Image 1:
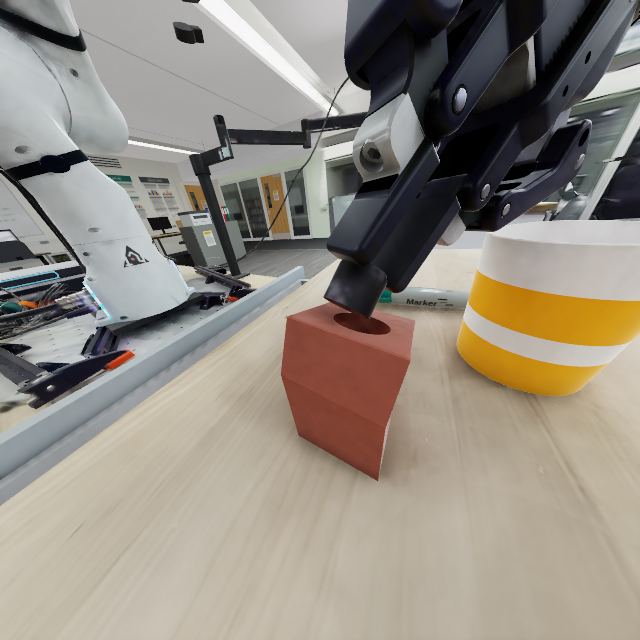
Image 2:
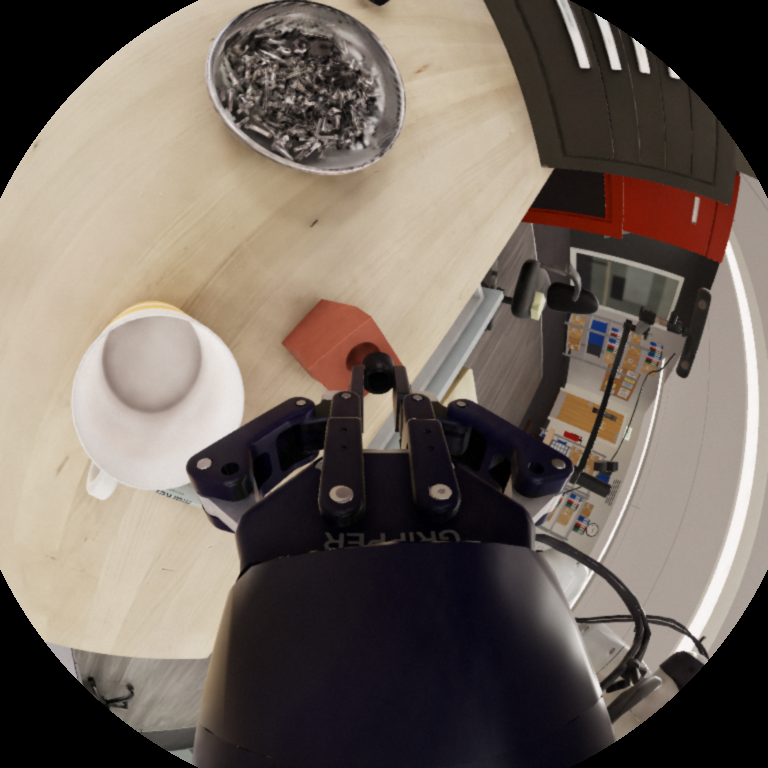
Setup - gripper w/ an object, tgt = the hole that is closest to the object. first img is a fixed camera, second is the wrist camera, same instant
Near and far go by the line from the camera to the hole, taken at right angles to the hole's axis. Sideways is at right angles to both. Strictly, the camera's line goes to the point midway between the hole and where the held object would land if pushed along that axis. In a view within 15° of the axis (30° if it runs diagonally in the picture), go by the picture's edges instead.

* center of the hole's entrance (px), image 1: (361, 322)
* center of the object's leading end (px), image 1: (345, 308)
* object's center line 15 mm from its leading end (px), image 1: (362, 273)
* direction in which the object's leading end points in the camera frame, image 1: [-0.44, 0.90, 0.04]
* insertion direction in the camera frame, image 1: [-0.16, 0.93, 0.33]
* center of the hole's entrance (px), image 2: (363, 359)
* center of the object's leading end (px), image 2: (377, 366)
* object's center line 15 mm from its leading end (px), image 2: (378, 379)
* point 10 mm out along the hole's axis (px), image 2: (370, 366)
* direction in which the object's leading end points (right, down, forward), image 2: [-0.06, -0.57, 0.82]
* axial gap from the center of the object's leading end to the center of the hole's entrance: 5 mm
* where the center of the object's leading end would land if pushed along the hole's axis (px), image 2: (374, 362)
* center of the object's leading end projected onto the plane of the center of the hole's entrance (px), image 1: (343, 319)

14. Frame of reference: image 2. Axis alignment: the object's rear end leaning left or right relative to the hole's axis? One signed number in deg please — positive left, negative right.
20

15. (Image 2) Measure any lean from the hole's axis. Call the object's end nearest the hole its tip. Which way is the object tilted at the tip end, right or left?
Right

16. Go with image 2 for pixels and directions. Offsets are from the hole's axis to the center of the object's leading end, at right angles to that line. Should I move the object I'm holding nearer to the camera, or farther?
I should move it nearer.

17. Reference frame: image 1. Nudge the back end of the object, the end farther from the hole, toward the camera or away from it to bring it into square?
Toward the camera

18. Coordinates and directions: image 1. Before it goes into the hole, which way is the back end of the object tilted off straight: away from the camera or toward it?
The back end is tilted 19° away from the camera.
